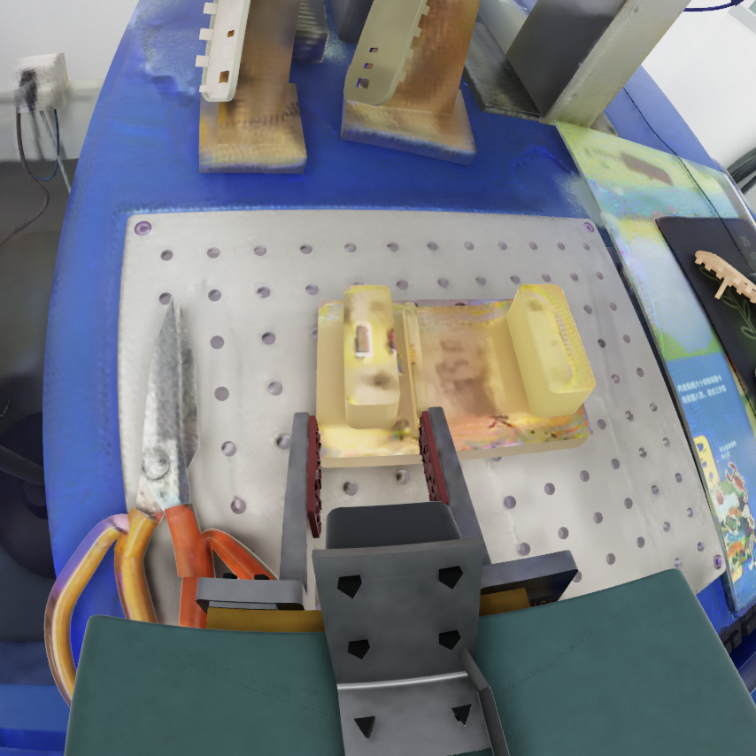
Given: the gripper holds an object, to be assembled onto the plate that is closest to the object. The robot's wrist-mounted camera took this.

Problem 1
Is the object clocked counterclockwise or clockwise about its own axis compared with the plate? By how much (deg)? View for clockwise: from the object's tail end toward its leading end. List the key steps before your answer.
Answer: Across its leading end, its midline runs from [318, 385] to [561, 375]
Matched to the plate, that would run from [320, 407] to [554, 357]
So it's rolled about 11° clockwise
Answer: Clockwise, 11°

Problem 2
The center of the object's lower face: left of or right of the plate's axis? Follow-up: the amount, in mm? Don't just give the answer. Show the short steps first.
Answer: Leading end at [446, 381], plate at [464, 437]
Gap along the axis ≈ 20.6 mm
Pushed straight on, it lands at [430, 396]
Its miss has a component of 34.5 px left
Scale that way ≈ 1.98 px/mm
Offset = 34.5 / 1.98 = 17.4 mm
Answer: Left, 17.4 mm

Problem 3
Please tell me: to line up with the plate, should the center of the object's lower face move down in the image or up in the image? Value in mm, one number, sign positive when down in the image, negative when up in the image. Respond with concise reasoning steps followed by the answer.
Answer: Leading end at [446, 381], plate at [464, 437]
Gap along the axis ≈ 20.6 mm
Pushed straight on, it lands at [430, 396]
Its miss has a component of 36.4 px up in the image
Scale that way ≈ 2.01 px/mm
Offset = 36.4 / 2.01 = 18.1 mm
Answer: +18.1

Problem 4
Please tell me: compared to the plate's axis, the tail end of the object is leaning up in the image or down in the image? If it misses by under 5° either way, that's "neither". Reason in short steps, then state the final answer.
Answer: Leading end at [446, 381]
30 mm back along its center line: [459, 342]
If it were straight, that would be at [476, 355]
The difference has a component of 11.0 px up in the image
At about 2.35 px/mm, that's 11.0 / 2.35 = 4.7 mm
Its tail end leans asin(4.7 / 30) = 9° that way, so its leading end points down in the image
Answer: Up

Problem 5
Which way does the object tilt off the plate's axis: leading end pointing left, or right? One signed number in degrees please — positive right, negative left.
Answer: +13

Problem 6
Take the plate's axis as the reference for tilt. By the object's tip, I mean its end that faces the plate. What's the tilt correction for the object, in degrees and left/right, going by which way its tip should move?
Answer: 13° left

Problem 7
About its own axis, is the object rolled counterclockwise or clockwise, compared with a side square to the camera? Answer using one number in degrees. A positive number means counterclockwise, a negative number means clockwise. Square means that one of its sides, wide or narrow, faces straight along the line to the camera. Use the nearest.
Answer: +23

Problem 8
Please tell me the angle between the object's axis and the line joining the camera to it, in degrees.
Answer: 32°

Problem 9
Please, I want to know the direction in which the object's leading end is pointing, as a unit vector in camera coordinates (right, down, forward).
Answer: [-0.16, 0.64, 0.75]
